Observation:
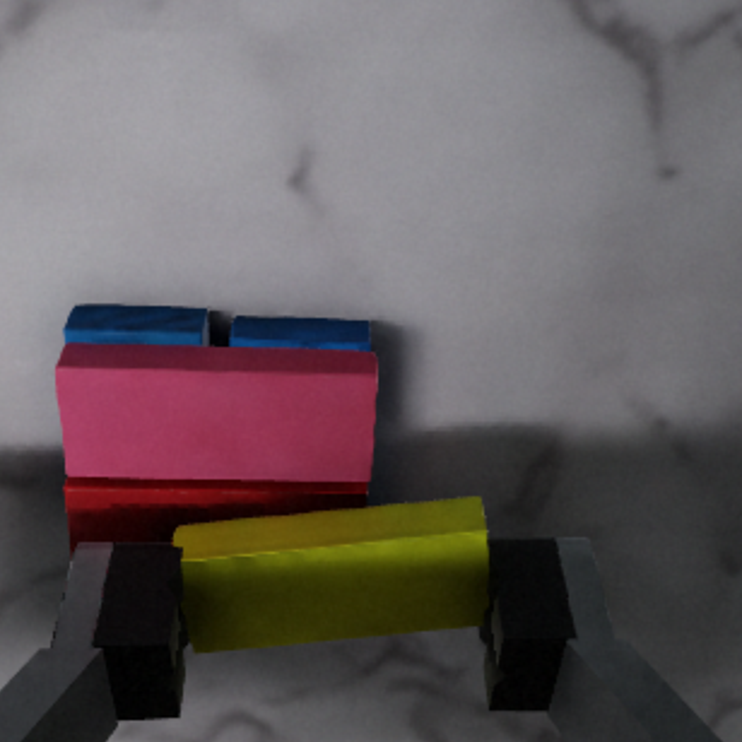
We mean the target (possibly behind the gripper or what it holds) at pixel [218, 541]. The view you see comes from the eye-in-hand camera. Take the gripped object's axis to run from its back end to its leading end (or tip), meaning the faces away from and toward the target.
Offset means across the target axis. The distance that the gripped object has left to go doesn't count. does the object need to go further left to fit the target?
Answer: yes
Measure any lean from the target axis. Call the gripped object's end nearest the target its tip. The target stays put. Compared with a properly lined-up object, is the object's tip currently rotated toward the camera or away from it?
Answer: The tip is rotated 3.6° toward the camera.
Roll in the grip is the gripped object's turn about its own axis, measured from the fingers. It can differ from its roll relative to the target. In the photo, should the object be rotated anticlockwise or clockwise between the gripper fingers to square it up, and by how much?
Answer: It should be rotated 7.2° clockwise between the fingers.
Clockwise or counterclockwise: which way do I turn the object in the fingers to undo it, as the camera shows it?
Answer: clockwise
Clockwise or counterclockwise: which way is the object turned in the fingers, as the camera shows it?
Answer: counterclockwise
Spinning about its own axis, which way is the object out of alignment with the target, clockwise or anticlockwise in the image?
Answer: It's out anticlockwise.
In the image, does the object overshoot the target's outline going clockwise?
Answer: No.
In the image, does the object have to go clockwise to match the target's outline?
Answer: Yes.
